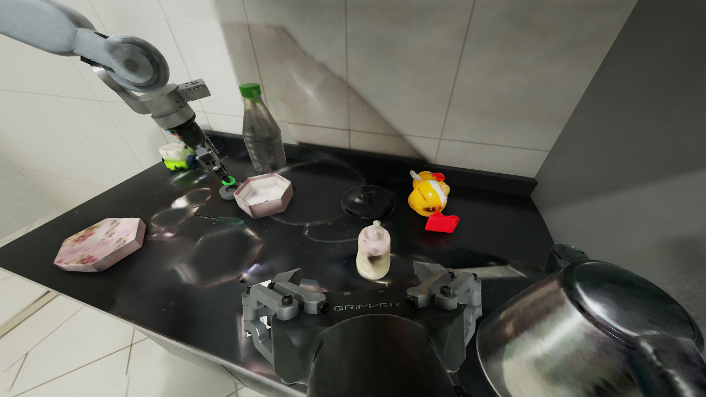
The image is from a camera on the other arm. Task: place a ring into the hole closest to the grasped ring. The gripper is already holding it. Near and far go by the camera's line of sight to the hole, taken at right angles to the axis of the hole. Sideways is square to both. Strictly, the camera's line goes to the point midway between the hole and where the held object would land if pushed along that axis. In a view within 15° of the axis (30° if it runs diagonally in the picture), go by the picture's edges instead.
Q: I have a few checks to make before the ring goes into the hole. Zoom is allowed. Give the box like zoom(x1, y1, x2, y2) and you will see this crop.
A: zoom(190, 130, 290, 230)
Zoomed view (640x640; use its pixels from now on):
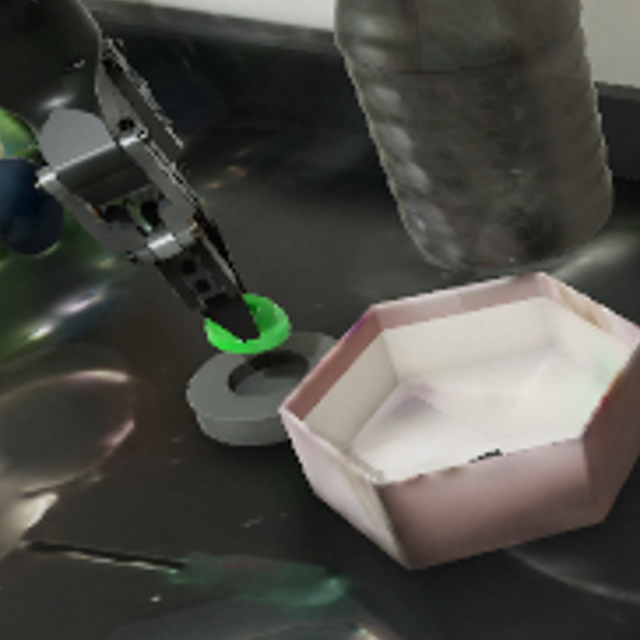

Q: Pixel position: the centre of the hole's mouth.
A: (268, 373)

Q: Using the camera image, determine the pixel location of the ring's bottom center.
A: (249, 332)

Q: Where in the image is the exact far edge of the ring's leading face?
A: (241, 312)

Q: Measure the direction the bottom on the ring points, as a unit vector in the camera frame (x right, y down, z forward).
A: [-0.19, 0.78, 0.59]

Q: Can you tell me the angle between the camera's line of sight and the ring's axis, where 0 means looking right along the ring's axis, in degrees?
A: 55.8

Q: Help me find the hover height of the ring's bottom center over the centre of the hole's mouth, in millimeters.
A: 22.7

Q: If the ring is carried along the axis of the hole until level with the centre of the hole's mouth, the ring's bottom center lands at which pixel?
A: (266, 373)

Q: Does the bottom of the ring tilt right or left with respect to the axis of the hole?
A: Left

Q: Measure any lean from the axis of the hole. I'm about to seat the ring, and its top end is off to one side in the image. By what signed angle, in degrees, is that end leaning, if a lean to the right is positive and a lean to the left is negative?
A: 10.8°
